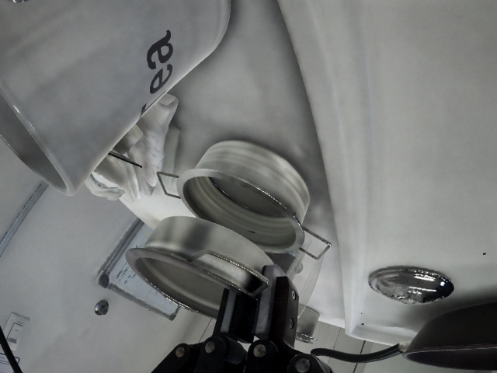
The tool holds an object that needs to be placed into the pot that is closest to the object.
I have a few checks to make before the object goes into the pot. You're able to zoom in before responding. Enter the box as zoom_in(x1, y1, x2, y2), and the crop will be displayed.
zoom_in(110, 100, 330, 320)
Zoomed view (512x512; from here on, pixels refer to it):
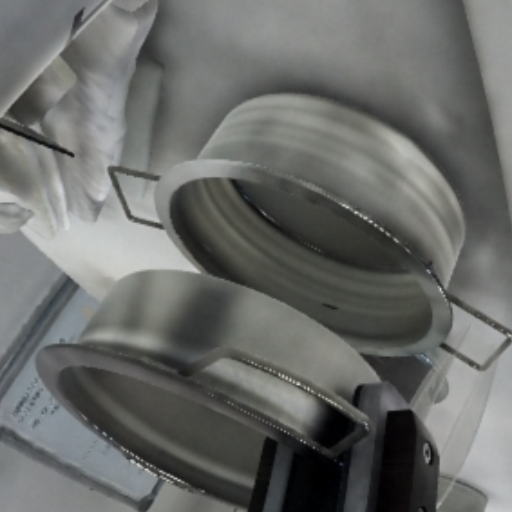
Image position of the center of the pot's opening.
(293, 276)
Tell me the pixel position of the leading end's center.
(244, 364)
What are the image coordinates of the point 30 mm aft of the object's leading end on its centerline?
(200, 458)
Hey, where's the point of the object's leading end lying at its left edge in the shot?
(111, 297)
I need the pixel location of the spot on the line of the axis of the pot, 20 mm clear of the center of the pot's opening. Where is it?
(264, 332)
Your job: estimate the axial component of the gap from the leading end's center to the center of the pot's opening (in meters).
0.0313 m
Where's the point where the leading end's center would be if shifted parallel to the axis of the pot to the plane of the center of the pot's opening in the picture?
(292, 273)
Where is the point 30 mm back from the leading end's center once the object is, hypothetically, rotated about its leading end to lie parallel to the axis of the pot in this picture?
(194, 458)
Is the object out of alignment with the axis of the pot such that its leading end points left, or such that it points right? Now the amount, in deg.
left, 3°
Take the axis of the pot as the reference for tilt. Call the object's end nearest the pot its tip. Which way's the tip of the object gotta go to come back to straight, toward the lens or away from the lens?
Toward
